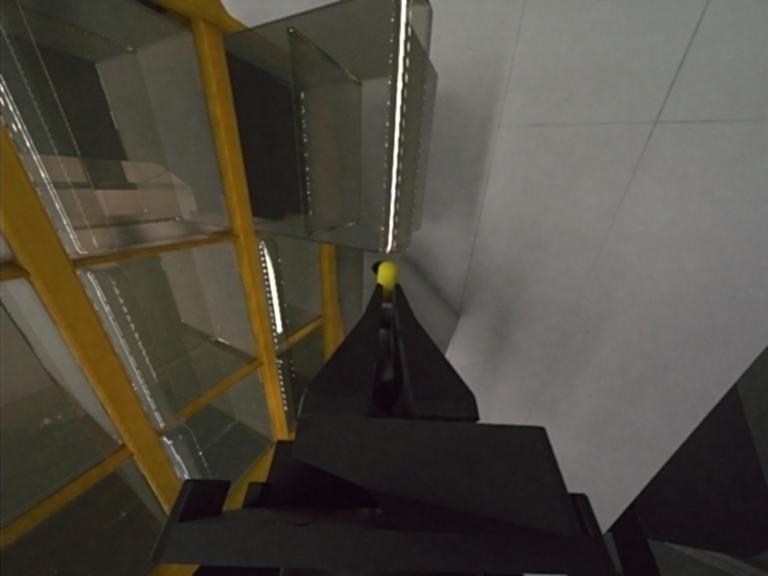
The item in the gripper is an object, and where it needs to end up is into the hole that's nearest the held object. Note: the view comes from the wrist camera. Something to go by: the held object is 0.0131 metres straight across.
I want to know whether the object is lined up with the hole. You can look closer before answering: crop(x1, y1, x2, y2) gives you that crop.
crop(330, 230, 440, 340)
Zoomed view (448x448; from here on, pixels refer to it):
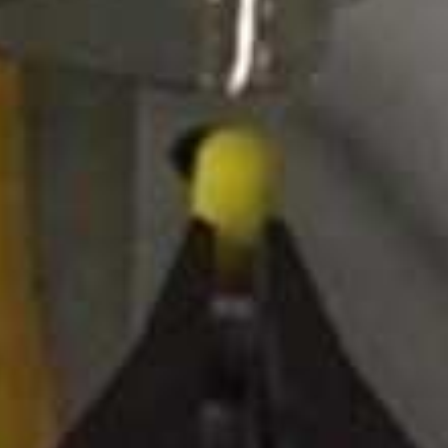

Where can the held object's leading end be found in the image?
[231, 267]

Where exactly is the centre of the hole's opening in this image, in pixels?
[227, 358]

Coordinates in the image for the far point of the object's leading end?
[233, 236]

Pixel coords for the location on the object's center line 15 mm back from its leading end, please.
[235, 191]

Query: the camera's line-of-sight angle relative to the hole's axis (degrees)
37.3°

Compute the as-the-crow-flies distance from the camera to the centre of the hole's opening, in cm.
15.5 cm

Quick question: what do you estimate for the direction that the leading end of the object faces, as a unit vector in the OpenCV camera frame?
[-0.03, 0.71, 0.70]

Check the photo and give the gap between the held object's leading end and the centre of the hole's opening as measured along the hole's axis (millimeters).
18.1 mm

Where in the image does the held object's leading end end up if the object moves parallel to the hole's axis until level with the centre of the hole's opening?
[226, 343]

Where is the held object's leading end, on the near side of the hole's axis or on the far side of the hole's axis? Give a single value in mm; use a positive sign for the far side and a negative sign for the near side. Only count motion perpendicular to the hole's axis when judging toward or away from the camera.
2.9

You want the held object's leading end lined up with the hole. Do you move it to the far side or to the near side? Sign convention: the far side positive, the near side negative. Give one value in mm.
-2.9

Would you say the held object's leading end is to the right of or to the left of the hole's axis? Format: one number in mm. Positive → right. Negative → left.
-0.3
